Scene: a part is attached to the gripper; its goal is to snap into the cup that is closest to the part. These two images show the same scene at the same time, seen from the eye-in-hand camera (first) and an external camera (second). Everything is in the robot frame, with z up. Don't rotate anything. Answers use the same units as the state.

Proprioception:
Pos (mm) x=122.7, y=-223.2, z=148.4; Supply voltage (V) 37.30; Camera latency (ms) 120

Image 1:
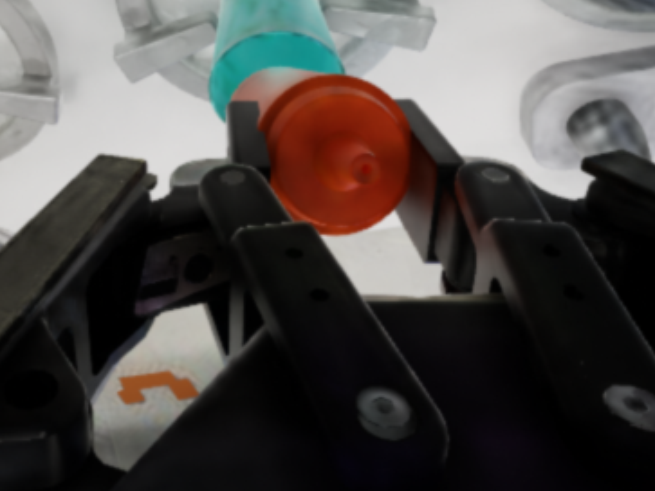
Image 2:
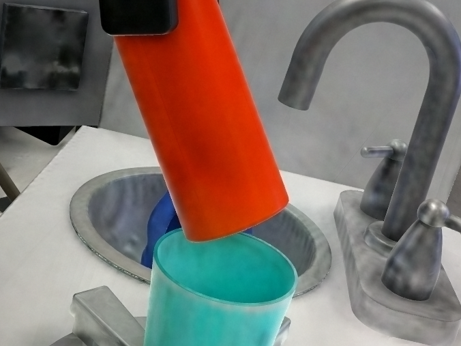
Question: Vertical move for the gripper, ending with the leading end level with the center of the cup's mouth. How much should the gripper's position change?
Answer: x=0.0, y=0.0, z=-15.7
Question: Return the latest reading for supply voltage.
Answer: 37.30 V
